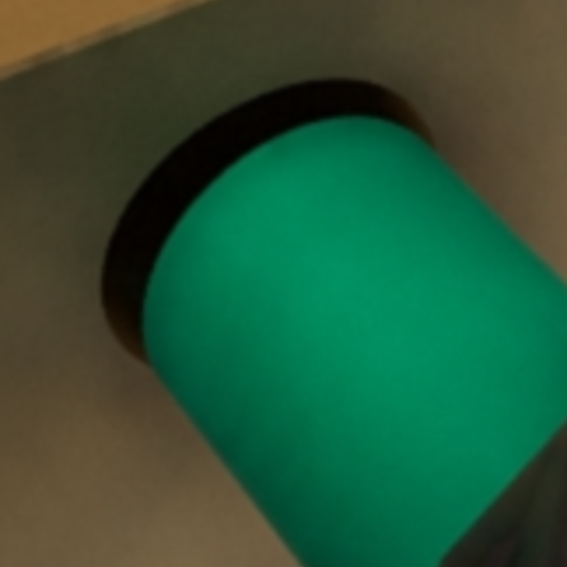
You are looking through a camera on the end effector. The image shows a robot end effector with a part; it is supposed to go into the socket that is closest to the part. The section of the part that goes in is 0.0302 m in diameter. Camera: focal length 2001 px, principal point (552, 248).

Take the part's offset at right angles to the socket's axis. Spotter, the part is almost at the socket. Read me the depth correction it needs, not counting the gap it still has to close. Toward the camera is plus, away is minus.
+2 mm
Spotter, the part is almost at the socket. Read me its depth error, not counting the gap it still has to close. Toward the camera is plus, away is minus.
-2 mm
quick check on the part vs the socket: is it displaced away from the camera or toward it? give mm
away from the camera, 2 mm
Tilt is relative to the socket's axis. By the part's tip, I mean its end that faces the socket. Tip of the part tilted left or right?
Left
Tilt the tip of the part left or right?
Right
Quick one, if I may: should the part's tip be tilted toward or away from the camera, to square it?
Toward
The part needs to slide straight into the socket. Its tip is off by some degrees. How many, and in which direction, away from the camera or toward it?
2 degrees, away from the camera.
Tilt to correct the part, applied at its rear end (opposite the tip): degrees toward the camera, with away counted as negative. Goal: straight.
-2°
